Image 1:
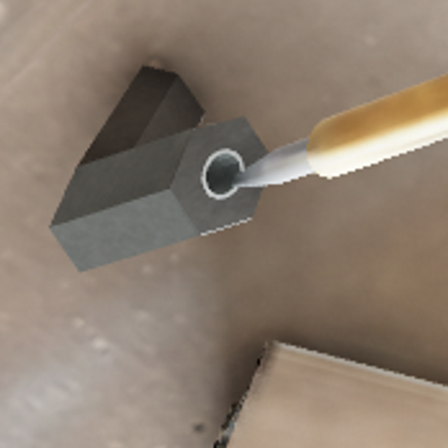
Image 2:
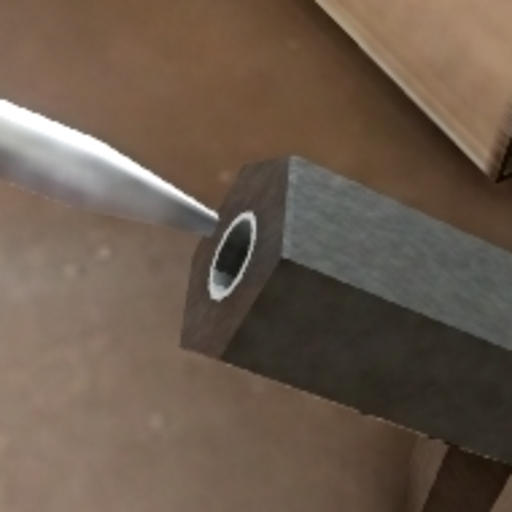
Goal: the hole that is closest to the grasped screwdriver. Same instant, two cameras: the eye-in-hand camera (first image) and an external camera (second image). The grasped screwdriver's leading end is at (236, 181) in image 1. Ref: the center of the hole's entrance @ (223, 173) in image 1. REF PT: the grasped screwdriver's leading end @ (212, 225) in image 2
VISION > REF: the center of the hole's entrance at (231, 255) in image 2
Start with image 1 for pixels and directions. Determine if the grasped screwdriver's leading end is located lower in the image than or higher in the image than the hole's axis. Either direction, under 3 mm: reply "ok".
ok
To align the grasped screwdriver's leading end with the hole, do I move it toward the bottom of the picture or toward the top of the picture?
Up
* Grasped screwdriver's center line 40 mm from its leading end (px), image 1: (386, 127)
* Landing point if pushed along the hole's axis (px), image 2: (236, 235)
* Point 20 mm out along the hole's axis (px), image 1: (304, 147)
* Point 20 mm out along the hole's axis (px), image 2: (9, 166)
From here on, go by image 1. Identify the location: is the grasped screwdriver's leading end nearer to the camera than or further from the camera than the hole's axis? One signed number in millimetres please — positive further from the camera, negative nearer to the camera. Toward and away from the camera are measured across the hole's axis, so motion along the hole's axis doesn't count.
0.6
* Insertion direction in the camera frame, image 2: [0.88, 0.33, 0.34]
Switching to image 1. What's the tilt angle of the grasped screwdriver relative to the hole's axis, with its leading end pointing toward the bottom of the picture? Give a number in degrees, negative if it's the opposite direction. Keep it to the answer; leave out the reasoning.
1
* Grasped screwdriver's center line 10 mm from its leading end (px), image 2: (107, 183)
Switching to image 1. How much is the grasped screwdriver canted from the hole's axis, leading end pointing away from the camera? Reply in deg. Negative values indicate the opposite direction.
5
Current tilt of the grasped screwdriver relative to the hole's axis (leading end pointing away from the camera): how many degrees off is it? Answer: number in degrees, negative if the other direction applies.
5
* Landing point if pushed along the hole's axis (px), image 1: (227, 184)
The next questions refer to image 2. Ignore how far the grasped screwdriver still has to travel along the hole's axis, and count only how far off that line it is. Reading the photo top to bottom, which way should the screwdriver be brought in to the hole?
Toward the bottom
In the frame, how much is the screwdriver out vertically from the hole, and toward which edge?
1.8 mm, toward the top edge
